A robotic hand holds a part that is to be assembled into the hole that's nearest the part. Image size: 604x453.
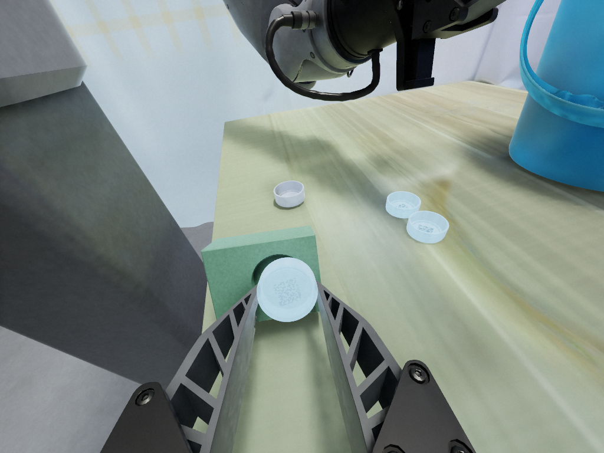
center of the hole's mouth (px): (279, 280)
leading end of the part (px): (287, 284)
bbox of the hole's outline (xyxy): [251, 254, 307, 306]
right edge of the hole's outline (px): (307, 281)
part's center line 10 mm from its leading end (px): (287, 291)
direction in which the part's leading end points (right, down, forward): [-0.05, -0.12, 0.99]
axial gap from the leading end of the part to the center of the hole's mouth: 5.3 mm
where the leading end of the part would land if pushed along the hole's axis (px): (287, 280)
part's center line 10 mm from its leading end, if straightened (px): (287, 293)
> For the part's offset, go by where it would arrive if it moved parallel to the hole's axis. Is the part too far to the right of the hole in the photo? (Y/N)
Y
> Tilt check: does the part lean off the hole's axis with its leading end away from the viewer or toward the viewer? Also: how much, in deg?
away, 3.6°
